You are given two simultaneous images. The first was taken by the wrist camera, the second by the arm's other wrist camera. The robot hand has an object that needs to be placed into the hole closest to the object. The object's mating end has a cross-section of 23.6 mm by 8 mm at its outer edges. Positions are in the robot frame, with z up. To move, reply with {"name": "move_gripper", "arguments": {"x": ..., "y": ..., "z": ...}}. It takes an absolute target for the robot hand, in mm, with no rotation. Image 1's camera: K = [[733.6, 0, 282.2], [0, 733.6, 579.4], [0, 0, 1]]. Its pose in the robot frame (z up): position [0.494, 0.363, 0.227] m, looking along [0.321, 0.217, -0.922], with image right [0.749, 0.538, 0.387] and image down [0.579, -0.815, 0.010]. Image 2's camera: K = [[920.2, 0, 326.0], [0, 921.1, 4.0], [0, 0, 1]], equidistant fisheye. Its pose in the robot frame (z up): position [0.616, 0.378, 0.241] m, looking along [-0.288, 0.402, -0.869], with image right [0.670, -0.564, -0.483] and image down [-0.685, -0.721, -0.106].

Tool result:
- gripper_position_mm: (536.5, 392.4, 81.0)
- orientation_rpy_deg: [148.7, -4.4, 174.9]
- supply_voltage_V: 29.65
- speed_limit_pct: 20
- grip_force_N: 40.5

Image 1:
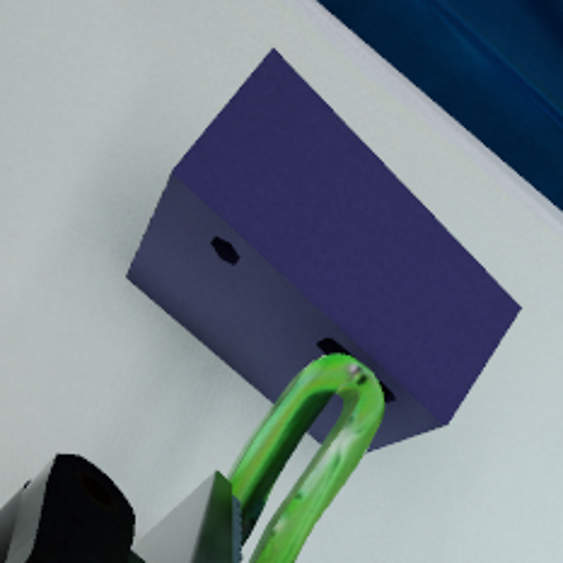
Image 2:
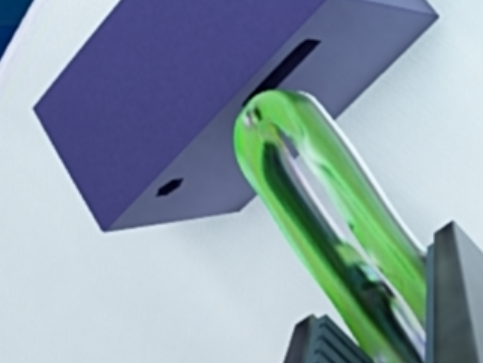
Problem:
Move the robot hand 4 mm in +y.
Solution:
{"name": "move_gripper", "arguments": {"x": 536.5, "y": 396.4, "z": 81.0}}
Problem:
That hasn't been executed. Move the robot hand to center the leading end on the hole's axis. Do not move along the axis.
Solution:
{"name": "move_gripper", "arguments": {"x": 539.6, "y": 392.4, "z": 68.7}}
